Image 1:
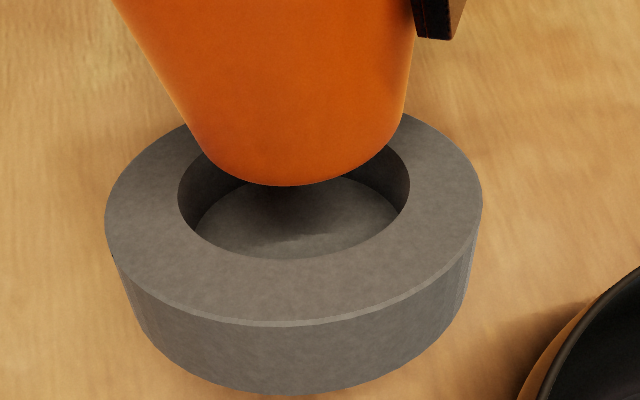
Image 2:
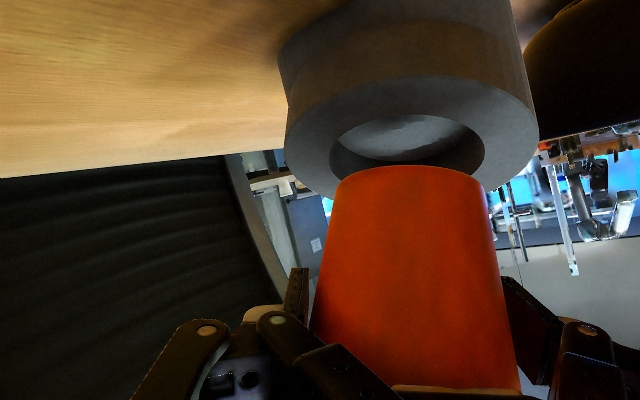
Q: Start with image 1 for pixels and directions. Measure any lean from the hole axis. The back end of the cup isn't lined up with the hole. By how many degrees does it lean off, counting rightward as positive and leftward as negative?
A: -6°
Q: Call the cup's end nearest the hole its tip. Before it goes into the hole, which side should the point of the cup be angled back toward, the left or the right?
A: It should be angled back toward the left.
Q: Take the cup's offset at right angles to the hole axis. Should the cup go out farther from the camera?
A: No
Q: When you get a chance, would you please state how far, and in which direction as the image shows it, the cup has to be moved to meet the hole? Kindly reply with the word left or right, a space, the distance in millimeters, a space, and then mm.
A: left 3.1 mm
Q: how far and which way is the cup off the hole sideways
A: 3.1 mm right
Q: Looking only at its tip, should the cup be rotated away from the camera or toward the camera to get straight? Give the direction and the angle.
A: Toward the camera, 10°
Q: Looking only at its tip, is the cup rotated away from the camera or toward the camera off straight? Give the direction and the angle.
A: Away from the camera, 10°
